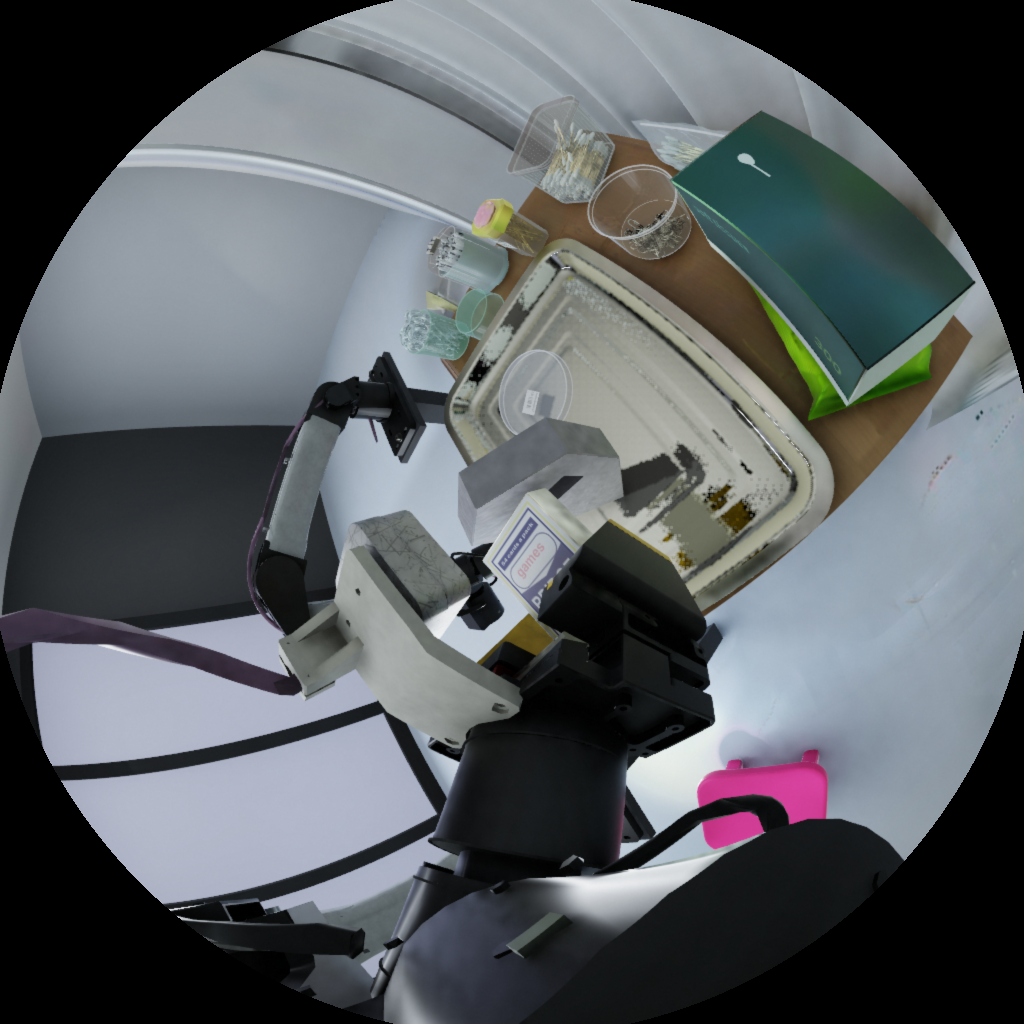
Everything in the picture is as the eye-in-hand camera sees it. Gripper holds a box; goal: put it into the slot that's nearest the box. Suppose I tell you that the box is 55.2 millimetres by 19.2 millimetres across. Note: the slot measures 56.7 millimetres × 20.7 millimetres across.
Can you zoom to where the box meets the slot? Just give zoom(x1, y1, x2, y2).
zoom(300, 370, 580, 650)
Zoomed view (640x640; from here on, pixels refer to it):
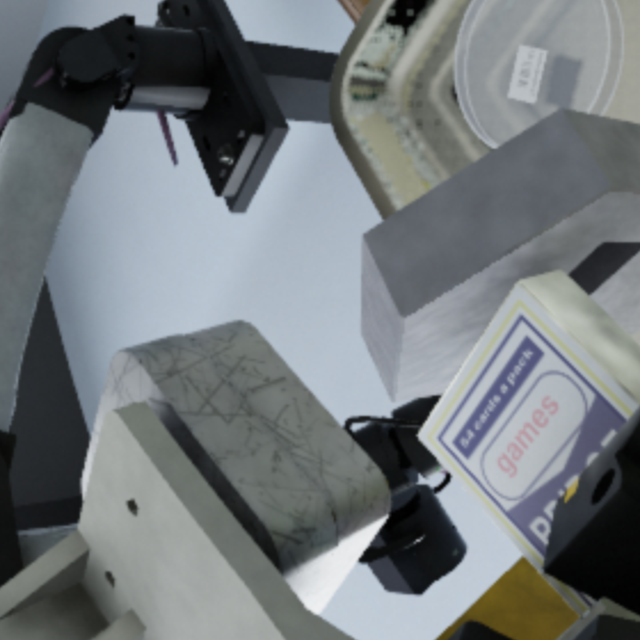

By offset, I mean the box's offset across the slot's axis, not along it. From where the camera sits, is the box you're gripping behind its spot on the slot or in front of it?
In front

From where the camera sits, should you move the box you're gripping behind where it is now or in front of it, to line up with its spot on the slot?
Behind

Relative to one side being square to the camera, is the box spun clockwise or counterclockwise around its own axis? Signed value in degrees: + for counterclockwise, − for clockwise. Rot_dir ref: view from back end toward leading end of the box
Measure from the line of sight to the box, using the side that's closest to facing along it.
36

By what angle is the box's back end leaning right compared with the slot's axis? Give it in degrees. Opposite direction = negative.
16

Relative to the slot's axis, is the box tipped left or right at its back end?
Right

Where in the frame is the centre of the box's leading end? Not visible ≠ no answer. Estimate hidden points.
(484, 354)

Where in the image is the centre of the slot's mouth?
(558, 304)

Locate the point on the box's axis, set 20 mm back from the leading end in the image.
(538, 411)

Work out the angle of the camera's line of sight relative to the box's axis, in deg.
72

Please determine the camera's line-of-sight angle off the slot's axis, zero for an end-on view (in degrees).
71

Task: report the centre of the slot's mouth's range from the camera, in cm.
22.5 cm

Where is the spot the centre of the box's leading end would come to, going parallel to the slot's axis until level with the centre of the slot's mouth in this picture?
(470, 326)

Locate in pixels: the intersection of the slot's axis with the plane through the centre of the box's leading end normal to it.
(572, 330)

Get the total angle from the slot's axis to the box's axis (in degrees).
16
